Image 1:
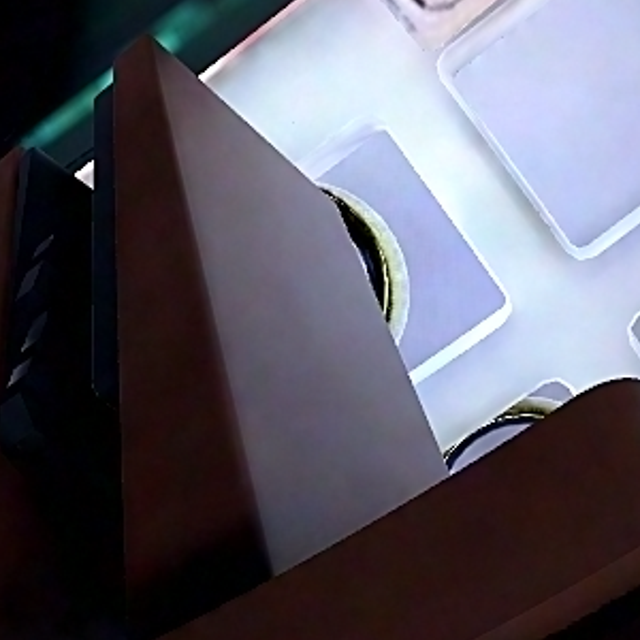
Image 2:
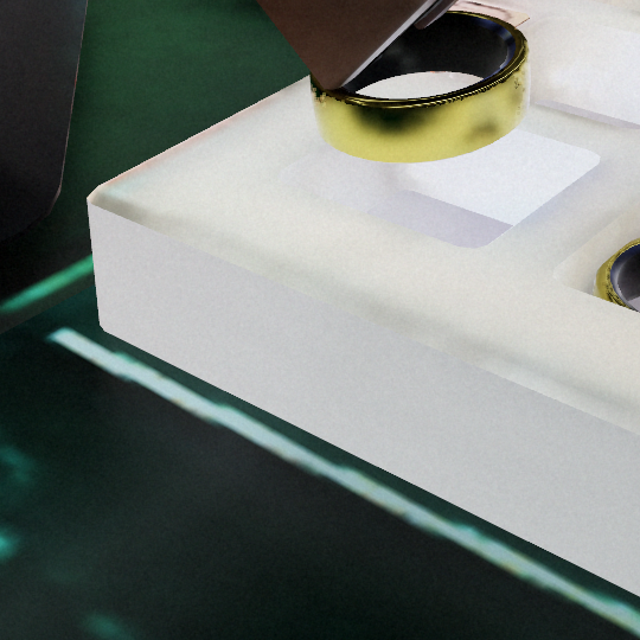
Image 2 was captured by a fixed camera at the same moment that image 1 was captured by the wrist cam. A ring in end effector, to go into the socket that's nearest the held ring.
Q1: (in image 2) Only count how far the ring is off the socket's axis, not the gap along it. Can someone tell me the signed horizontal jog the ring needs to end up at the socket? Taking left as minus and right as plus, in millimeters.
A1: +2.5 mm

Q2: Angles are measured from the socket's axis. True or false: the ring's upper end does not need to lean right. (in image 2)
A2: false

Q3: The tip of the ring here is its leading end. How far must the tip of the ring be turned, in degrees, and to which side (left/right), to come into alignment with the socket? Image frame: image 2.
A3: 7 degrees, left

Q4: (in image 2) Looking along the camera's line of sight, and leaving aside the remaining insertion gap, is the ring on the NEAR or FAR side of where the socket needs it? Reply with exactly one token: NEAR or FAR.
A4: NEAR

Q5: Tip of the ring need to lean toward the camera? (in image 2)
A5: Yes
